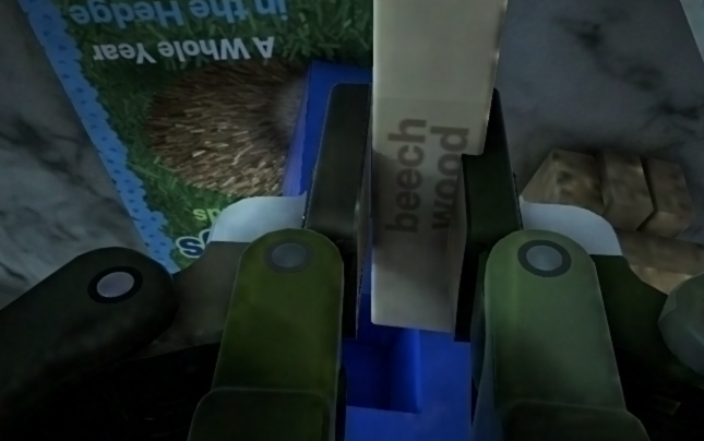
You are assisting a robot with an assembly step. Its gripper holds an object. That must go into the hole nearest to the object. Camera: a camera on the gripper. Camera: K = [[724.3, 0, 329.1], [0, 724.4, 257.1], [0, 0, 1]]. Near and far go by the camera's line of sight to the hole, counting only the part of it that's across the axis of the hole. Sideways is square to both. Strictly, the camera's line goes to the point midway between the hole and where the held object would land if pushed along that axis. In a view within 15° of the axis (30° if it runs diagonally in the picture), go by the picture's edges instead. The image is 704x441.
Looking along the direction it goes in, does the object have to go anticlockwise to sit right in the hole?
Yes

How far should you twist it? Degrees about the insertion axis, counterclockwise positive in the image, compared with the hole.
+9

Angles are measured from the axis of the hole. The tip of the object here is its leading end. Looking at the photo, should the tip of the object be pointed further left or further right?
It should be pointed further left.

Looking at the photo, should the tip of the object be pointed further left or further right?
It should be pointed further left.

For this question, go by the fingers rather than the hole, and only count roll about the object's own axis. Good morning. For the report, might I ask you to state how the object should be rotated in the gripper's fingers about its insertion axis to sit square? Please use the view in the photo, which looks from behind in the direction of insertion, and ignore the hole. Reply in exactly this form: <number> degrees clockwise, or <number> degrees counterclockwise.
6 degrees counterclockwise

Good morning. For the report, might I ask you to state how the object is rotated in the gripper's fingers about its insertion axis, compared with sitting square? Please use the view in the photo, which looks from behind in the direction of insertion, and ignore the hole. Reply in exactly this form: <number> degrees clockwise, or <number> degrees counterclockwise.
6 degrees clockwise

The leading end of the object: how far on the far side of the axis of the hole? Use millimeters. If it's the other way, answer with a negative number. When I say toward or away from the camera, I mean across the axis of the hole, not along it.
0.3
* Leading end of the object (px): (420, 278)
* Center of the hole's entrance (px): (379, 349)
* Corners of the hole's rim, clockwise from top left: (339, 289), (418, 301), (422, 414), (335, 404)
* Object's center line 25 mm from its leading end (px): (424, 182)
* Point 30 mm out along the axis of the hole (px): (420, 278)
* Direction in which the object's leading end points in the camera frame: [0.07, 0.67, 0.74]
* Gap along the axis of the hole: 29.5 mm
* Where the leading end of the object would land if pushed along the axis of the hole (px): (379, 348)
